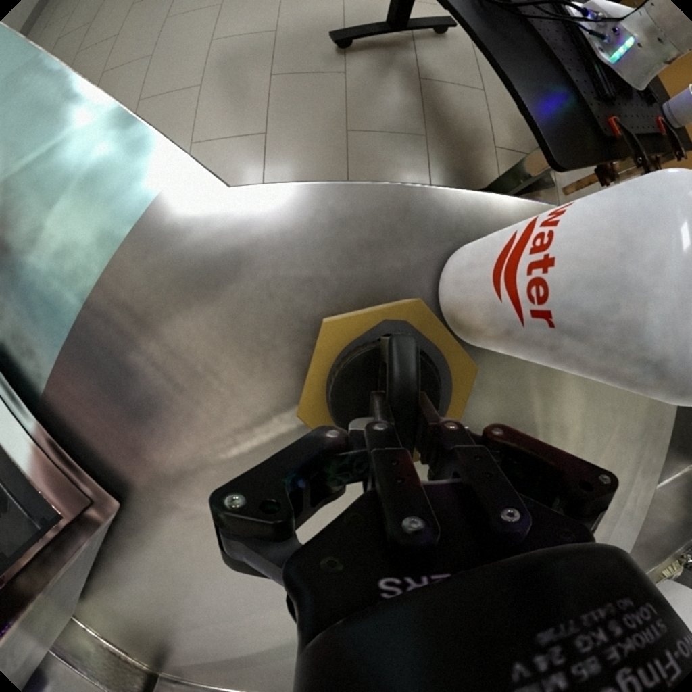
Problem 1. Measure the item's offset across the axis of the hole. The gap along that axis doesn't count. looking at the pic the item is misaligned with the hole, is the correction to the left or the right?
to the right
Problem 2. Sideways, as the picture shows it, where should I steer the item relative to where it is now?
Further right
